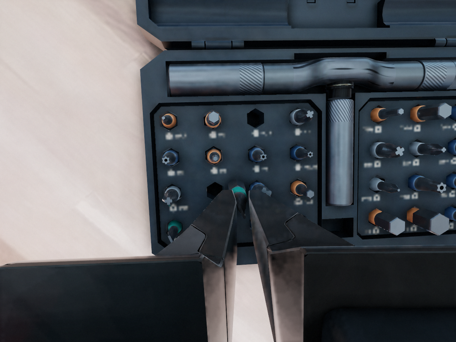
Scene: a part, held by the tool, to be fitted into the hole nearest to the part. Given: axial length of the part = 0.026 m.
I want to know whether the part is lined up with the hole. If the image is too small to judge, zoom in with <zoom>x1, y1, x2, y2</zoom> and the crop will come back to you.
<zoom>180, 140, 280, 240</zoom>
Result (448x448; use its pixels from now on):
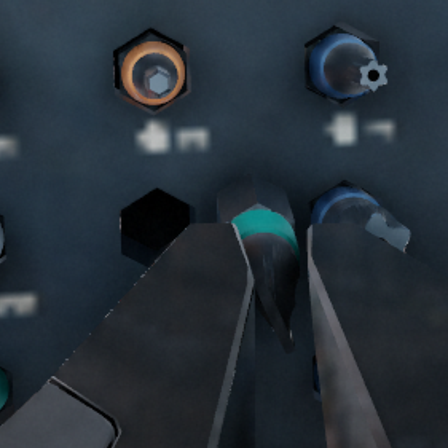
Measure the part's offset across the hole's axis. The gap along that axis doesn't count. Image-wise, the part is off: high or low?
High
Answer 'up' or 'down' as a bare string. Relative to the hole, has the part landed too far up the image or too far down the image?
up
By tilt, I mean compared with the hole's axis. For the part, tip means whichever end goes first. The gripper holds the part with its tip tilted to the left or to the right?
The tip is tilted to the right.
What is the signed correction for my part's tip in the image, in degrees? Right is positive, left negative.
-2°
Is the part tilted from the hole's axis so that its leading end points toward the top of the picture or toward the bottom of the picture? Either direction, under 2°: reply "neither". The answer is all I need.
Up
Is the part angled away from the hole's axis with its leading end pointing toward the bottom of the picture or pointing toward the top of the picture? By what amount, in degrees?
Up, 10°
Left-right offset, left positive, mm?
-9 mm
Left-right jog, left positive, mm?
9 mm
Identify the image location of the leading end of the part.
(250, 208)
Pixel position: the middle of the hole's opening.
(158, 230)
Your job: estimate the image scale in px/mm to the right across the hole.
10.6
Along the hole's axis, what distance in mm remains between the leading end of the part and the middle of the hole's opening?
Hard to tell from nearly end-on: about 0 to 8 mm. A look from the side would settle it.
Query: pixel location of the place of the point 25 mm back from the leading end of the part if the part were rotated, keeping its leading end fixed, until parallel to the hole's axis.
(285, 261)
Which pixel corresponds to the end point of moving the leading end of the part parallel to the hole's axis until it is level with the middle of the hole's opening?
(248, 205)
